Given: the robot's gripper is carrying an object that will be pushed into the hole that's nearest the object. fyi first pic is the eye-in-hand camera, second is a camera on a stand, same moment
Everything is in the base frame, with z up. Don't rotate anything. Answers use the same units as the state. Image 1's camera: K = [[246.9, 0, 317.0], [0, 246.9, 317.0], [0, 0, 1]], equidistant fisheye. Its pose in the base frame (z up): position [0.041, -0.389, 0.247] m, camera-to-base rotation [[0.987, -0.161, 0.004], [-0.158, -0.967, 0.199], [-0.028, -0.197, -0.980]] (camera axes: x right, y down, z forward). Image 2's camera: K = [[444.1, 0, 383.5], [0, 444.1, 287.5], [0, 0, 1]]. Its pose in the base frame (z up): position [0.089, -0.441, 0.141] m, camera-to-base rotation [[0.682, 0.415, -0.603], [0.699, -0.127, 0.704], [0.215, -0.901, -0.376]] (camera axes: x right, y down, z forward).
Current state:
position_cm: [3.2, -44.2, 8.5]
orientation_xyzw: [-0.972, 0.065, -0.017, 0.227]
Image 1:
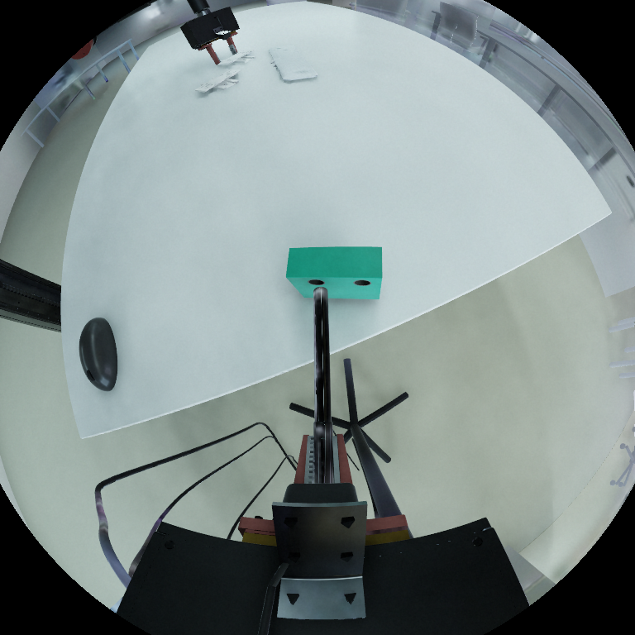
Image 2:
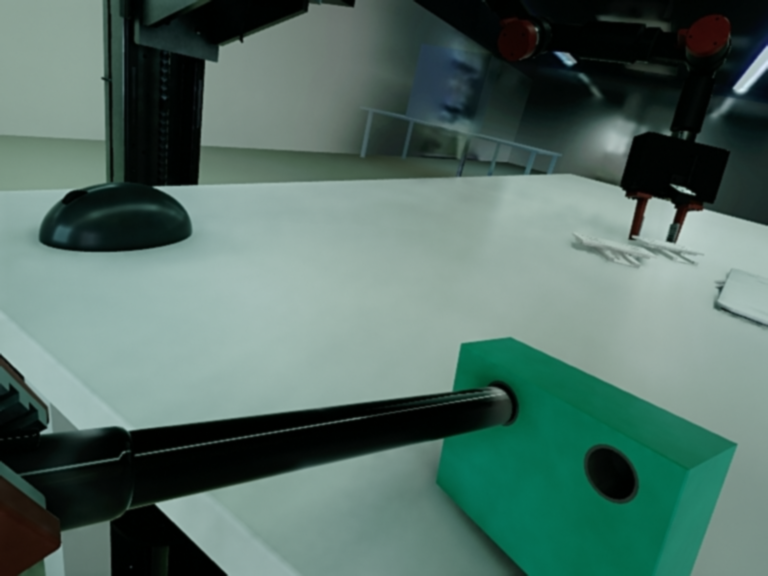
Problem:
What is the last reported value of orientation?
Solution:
[-0.972, 0.065, -0.017, 0.227]

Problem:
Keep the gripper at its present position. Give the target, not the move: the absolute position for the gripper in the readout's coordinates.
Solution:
[3.2, -44.2, 8.5]
